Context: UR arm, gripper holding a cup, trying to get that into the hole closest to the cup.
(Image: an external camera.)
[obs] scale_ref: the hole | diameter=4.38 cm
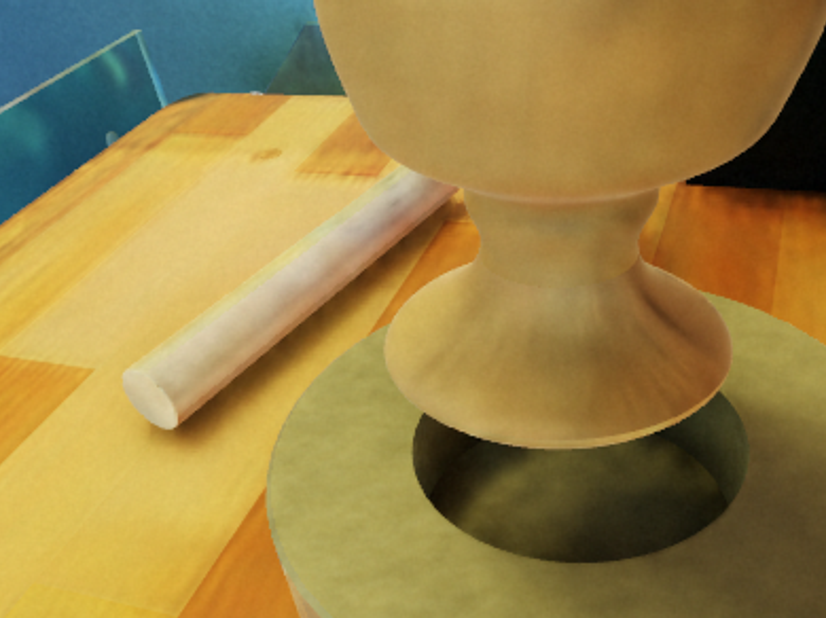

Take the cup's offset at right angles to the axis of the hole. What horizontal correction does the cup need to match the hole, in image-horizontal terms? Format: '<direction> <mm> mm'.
right 2.9 mm
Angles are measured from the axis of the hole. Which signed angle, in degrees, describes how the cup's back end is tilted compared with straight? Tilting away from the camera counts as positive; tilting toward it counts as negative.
+3.4°
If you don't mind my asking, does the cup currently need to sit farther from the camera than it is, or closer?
closer
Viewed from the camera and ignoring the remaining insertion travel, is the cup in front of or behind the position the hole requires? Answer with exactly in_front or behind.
behind
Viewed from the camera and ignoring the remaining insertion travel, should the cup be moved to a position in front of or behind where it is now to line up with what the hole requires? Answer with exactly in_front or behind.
in_front
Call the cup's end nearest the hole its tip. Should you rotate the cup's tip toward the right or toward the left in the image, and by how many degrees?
Toward the right, 1.8°
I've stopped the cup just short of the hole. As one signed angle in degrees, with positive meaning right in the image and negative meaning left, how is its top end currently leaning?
1.8°
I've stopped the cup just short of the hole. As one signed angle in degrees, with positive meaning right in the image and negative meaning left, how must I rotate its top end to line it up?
-1.8°
